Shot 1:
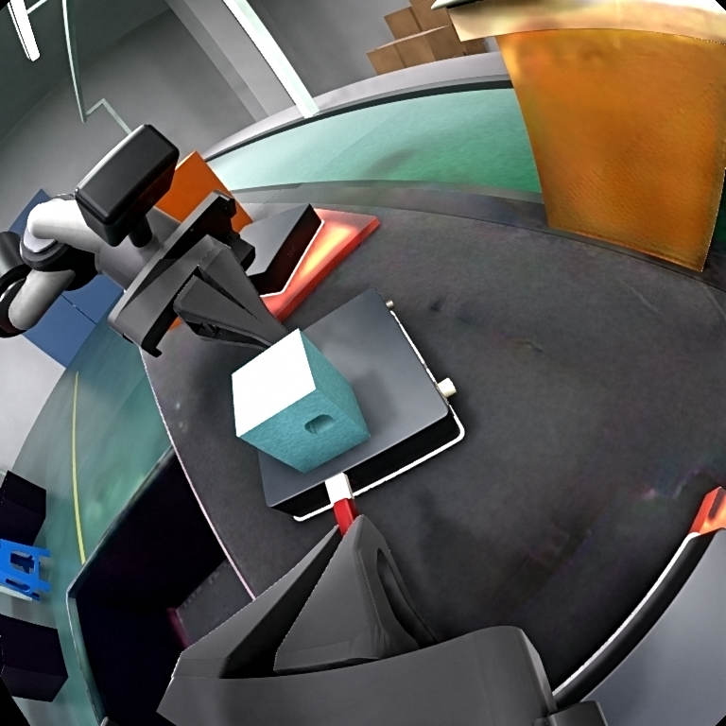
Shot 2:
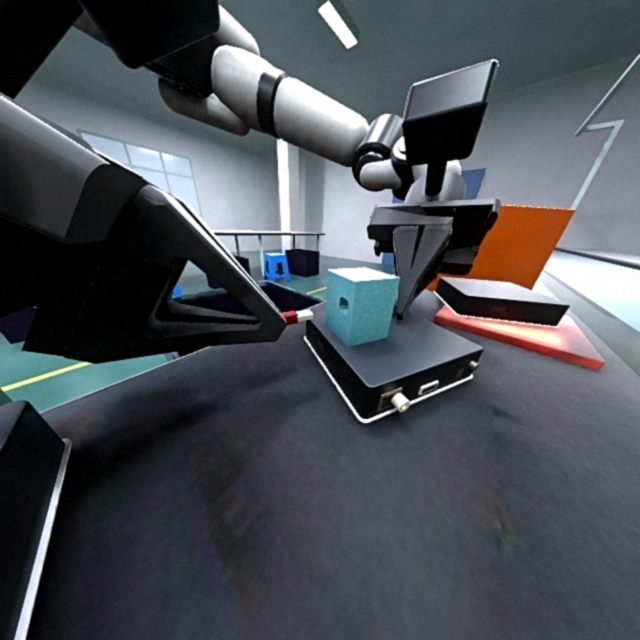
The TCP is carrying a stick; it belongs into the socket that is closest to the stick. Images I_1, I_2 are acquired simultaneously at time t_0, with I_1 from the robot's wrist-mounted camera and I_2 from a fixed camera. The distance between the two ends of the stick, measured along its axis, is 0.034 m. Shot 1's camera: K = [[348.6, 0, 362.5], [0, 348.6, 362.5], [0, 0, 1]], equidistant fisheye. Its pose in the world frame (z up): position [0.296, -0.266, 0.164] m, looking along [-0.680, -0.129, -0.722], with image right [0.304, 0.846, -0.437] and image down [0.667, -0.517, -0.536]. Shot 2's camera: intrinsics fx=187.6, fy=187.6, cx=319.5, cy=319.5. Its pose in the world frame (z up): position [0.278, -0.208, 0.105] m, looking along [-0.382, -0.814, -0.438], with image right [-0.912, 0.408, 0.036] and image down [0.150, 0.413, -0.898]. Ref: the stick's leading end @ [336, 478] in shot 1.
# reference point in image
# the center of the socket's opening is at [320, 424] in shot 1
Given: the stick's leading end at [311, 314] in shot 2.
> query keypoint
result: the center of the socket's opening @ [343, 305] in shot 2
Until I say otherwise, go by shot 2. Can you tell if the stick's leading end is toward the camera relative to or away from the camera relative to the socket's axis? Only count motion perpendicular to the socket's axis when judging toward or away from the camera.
Away
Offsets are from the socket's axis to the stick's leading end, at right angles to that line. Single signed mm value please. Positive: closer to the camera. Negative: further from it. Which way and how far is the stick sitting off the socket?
-3
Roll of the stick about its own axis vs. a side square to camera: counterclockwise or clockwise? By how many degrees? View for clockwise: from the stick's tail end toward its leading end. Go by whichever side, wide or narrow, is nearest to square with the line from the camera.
Hard to tell from this view: somewhere between 41° clockwise and 2° clockwise. I'd look again from closer, or from another side.
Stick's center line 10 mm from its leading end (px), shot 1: [343, 501]
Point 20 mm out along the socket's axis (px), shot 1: [332, 465]
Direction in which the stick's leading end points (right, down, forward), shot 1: [-0.30, -0.71, 0.64]
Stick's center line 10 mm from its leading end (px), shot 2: [296, 316]
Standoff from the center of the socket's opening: 23 mm
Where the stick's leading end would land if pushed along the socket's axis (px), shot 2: [342, 309]
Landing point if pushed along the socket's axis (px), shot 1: [321, 429]
